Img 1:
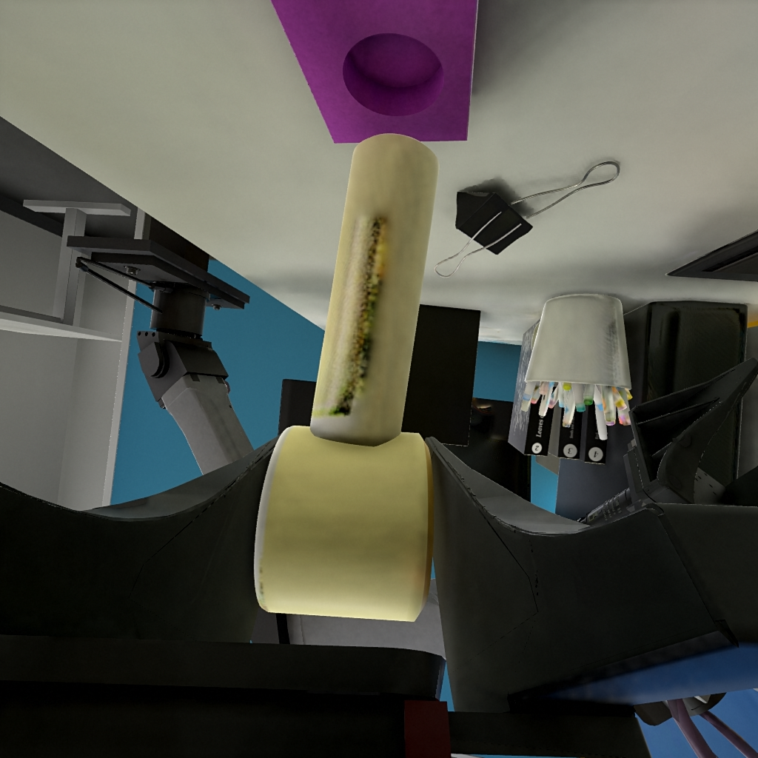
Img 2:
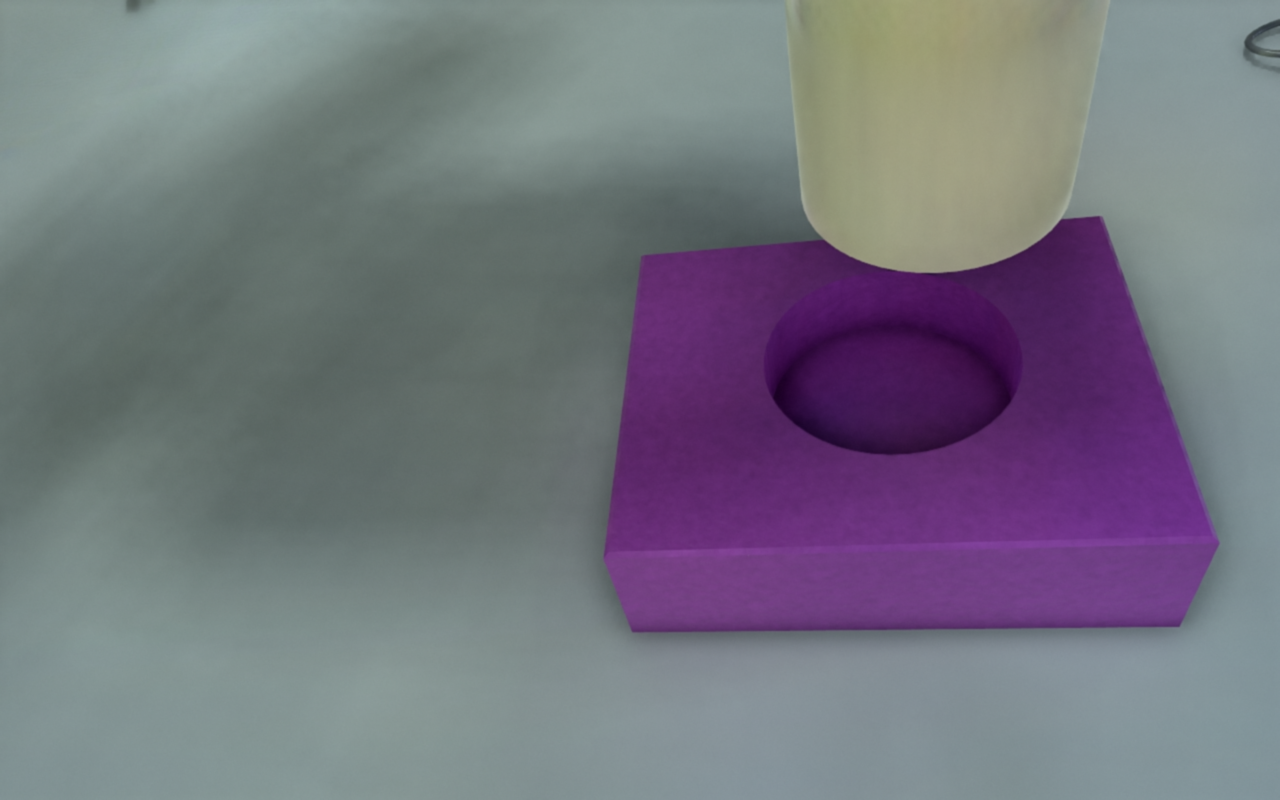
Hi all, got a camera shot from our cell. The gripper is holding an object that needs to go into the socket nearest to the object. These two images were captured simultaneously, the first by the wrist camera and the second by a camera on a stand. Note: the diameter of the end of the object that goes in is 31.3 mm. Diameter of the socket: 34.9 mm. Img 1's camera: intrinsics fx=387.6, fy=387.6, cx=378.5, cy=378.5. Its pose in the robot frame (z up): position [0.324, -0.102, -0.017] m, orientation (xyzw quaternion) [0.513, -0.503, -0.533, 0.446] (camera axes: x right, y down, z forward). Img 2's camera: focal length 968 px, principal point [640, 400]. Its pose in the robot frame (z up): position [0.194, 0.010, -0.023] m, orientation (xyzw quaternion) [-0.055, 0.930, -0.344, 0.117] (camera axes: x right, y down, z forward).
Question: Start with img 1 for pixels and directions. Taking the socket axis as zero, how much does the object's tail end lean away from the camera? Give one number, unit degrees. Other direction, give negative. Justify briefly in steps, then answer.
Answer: If it were straight, the object would be seen about 58° from end-on
It's seen about 58° from end-on
Its tail end leans 58 - 58 = 0°
Final answer: 0

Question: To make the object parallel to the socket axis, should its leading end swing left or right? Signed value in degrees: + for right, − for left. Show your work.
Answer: Leading end at [394, 157]
50 mm back along its center line: [380, 296]
If it were straight, that would be at [381, 296]
The difference has a component of 0.9 px left
At about 2.85 px/mm, that's 0.9 / 2.85 = 0.3 mm
Its tail end leans asin(0.3 / 50) = 0° that way
Final answer: 0

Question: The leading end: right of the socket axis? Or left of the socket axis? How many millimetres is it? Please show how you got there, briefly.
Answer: Leading end at [394, 157], socket at [393, 79]
Gap along the axis ≈ 24.4 mm
Pushed straight in, it lands at [401, 90]
Its miss has a component of 9.5 px right
Scale that way ≈ 2.85 px/mm
Offset = 9.5 / 2.85 = 3.3 mm
Final answer: 3.3 mm right

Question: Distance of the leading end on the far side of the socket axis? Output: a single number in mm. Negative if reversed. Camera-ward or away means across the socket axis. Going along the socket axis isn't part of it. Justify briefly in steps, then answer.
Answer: Img 1: leading end at [394, 157], socket at [393, 79]
Img 2: leading end at [931, 201], socket at [888, 355]
Let g be the gap along the axis, d the offset away from img 1's camera, and s the offset to the right in img 1
s ≈ 3.3 mm
In img 1 it looks 21.6 mm out along the axis: 0.77 g + 0.64 d - 0.01 s = 21.6
In img 2 it looks 4.8 mm across the axis (right is positive): 0.99 d + 0.12 s = 4.8
Solving: g = 24.4 mm, d = 4.4 mm
Final answer: 4.4
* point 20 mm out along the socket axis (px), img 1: [387, 136]
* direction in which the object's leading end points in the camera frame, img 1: [0.10, -0.99, 0.03]
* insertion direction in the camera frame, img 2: [0.18, 0.65, 0.74]
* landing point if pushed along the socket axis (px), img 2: [924, 341]

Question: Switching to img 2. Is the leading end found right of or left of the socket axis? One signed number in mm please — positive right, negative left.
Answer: 4.7

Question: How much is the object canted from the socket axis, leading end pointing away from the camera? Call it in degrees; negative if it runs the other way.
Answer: 0
